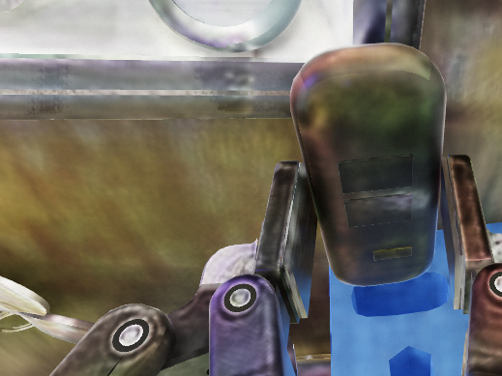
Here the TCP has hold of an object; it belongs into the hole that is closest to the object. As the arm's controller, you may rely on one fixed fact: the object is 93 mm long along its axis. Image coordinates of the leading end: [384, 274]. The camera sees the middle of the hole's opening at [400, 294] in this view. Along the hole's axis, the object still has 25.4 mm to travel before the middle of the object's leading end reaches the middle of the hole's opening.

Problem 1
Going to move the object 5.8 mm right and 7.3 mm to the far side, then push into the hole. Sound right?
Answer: No. Swing the object's tail end 6° to the far side, pivoting on its leading end. Then make that move, and push it straight in.
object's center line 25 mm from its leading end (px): [380, 235]
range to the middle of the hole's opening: 19.9 cm
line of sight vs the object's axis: 29°
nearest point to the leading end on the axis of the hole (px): [398, 256]
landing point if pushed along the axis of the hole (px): [387, 312]
